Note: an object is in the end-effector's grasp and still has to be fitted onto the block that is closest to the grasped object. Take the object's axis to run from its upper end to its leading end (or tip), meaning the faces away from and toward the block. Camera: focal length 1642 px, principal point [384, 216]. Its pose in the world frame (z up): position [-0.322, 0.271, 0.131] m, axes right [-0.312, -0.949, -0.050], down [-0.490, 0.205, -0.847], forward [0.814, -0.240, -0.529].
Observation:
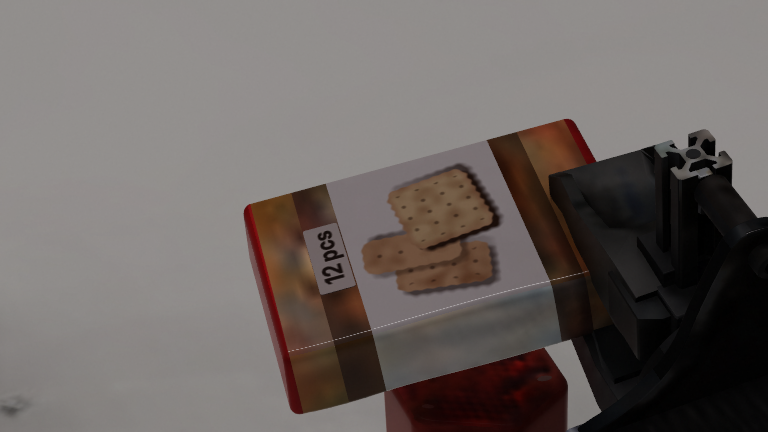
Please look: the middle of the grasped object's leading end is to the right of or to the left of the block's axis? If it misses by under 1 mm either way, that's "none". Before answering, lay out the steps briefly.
Leading end at [443, 289], block at [473, 370]
Gap along the axis ≈ 34.9 mm
Pushed straight on, it lands at [448, 418]
Its miss has a component of 27.0 px left
Scale that way ≈ 4.41 px/mm
Offset = 27.0 / 4.41 = 6.1 mm
So: Left

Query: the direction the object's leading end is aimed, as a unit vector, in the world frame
[0.14, -0.12, -0.98]

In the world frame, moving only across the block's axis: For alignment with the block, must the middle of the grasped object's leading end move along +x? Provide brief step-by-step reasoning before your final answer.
Move right ≈ 6.1 mm, along [-0.33, -0.94, 0.00]
Move to the far side ≈ 17.3 mm, along [0.94, -0.33, 0.00]
x: 6.1 × -0.33 + 17.3 × 0.94 = 14.2 mm
So: Yes

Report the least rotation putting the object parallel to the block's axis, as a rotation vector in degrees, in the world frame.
[7, 8, 0]

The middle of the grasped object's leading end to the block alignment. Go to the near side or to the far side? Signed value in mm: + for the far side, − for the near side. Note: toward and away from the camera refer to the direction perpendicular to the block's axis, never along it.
17.3

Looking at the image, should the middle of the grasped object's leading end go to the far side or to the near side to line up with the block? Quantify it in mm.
Far side, 17.3 mm

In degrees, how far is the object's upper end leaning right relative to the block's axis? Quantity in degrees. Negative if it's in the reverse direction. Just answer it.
-4

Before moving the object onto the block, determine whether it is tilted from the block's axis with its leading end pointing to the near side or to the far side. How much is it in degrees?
Far side, 10 degrees

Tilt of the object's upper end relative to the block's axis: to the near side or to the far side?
Near side
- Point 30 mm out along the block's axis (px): [471, 262]
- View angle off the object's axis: 46 degrees
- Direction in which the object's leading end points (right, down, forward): [0.12, 0.74, 0.66]
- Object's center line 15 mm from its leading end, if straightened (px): [441, 229]
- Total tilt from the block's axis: 11 degrees
